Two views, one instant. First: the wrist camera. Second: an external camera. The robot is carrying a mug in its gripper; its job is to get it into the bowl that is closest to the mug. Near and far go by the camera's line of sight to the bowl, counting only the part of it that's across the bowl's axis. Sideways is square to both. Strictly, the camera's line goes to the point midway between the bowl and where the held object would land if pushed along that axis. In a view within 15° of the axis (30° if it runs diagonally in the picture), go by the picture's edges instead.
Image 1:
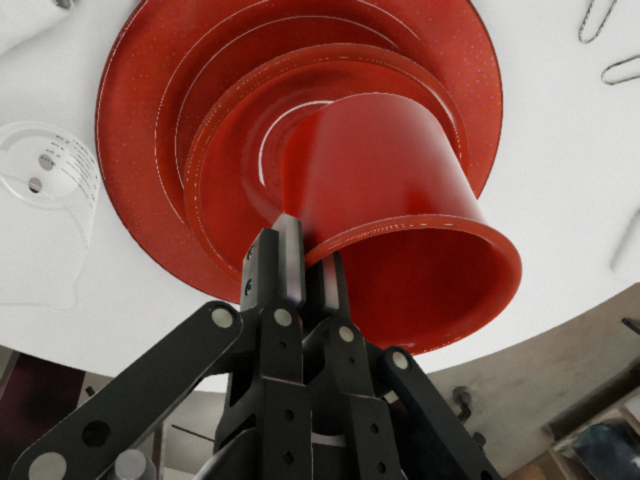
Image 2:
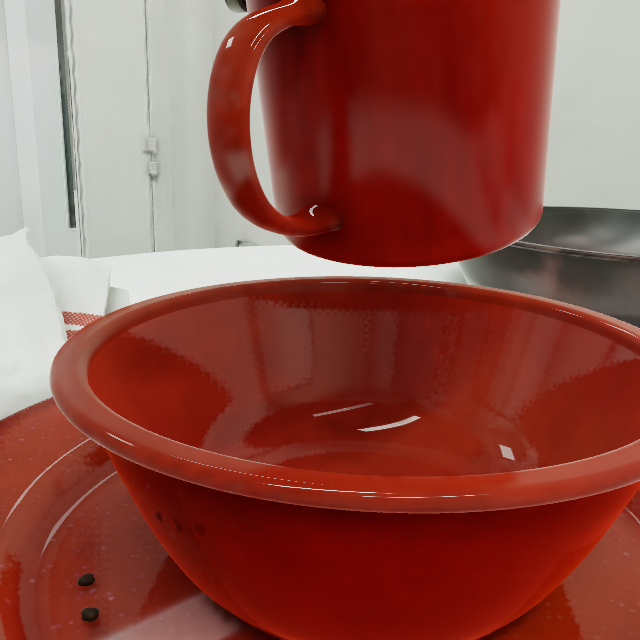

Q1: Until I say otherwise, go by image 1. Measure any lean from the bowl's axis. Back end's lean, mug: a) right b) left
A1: b

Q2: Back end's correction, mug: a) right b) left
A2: a

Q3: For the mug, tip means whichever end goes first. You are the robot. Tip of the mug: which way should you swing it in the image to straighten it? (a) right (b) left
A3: b

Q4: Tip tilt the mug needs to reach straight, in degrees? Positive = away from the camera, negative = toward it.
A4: +10°

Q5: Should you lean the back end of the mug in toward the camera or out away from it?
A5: toward

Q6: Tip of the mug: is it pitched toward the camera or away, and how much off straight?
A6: Toward, 10°

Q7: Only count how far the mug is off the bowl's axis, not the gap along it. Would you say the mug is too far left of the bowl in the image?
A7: No

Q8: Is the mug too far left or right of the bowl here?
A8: right

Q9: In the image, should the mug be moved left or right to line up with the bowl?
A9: Left

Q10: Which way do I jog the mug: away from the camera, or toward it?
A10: away

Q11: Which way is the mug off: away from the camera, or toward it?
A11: toward
